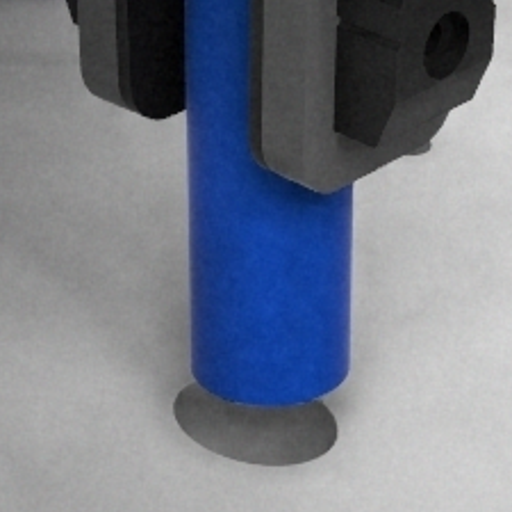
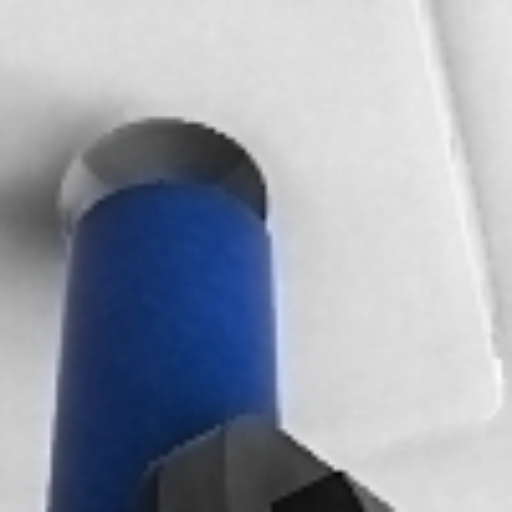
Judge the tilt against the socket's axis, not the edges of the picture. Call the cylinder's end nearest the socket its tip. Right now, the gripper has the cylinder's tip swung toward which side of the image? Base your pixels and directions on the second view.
Right
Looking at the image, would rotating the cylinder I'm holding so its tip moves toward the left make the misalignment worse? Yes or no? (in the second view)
No
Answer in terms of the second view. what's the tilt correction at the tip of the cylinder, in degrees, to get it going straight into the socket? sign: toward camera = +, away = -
-10°
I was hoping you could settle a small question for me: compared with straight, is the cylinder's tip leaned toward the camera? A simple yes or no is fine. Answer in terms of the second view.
Yes
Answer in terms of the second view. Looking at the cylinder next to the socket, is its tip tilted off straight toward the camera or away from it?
Its tip is tilted off toward the camera.
